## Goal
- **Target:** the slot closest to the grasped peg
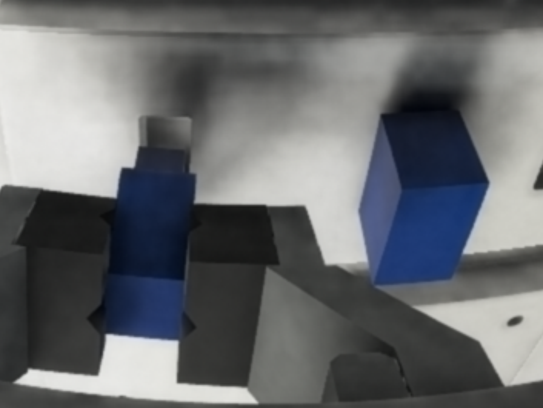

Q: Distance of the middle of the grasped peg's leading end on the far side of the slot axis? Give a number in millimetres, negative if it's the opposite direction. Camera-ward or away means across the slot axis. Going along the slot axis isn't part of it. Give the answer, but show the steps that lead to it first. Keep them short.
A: Leading end at (157, 202), slot at (165, 165)
Gap along the axis ≈ 5.6 mm
Pushed straight in, it lands at (159, 176)
Its miss has a component of 11.4 px away from the camera
Scale that way ≈ 4.55 px/mm
Offset = 11.4 / 4.55 = 2.5 mm
=> 2.5

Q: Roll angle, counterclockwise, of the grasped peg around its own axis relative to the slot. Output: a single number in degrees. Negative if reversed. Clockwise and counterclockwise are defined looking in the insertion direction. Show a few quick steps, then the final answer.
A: Across its leading end, its midline runs from (134, 200) to (180, 204)
Matched to the slot, that would run from (134, 201) to (180, 202)
So it's rolled about 4° clockwise
=> -4

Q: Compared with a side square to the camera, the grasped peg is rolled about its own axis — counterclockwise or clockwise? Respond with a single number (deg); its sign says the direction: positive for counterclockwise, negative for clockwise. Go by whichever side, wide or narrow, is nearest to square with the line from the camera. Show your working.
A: Across its leading end, its midline runs from (134, 200) to (180, 204)
Square to the camera, that would run from (134, 199) to (179, 204)
So it's rolled about 1° counterclockwise
=> 1

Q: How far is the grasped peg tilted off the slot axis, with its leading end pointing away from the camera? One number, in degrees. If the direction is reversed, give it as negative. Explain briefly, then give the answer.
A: Leading end at (157, 202)
20 mm back along its center line: (147, 282)
If it were straight, that would be at (145, 311)
The difference has a component of 24.0 px toward the camera
At about 4.36 px/mm, that's 24.0 / 4.36 = 5.5 mm
Its rear end leans asin(5.5 / 20) = 16° that way, so its leading end points away from the camera
=> 16

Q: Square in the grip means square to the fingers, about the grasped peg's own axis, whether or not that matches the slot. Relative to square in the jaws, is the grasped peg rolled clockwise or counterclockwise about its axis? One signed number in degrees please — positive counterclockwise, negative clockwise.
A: -1
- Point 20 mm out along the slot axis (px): (155, 267)
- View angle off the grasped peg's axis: 31°
